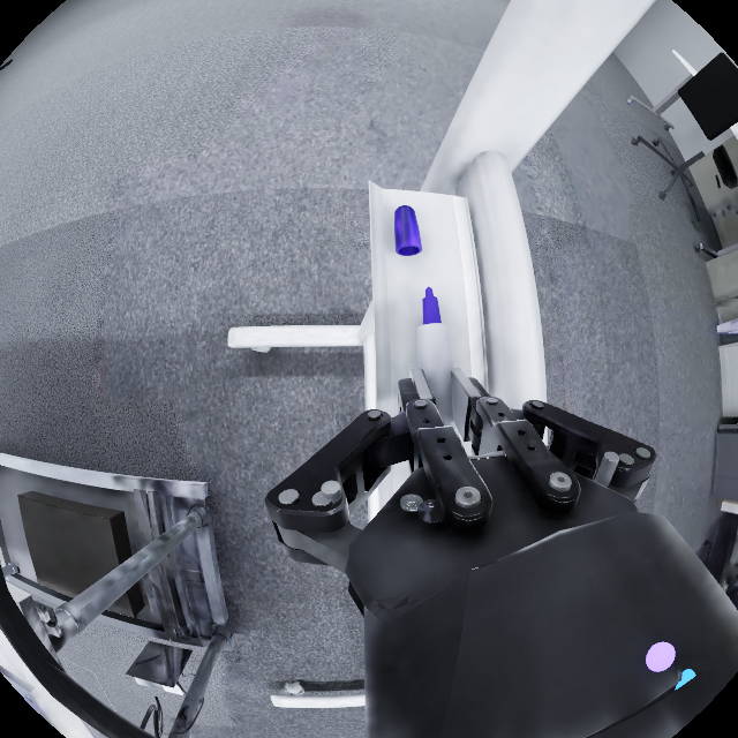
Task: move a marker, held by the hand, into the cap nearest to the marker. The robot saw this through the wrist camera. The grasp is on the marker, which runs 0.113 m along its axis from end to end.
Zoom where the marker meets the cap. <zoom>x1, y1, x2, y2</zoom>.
<zoom>340, 200, 470, 330</zoom>
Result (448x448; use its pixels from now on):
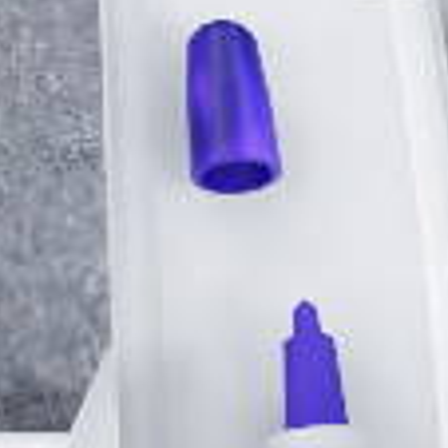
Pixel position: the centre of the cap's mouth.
[236, 176]
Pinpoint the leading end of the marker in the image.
[303, 297]
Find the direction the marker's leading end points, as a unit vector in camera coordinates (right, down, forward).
[-0.06, -0.99, 0.08]
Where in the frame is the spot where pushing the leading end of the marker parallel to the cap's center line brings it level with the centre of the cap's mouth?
[288, 163]
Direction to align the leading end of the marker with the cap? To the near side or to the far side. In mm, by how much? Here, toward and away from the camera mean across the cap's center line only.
3.1 mm to the far side
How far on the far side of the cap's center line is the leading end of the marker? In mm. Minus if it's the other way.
-3.1
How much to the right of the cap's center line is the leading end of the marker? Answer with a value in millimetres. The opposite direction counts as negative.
+8.6
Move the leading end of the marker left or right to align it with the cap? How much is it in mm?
8.6 mm left
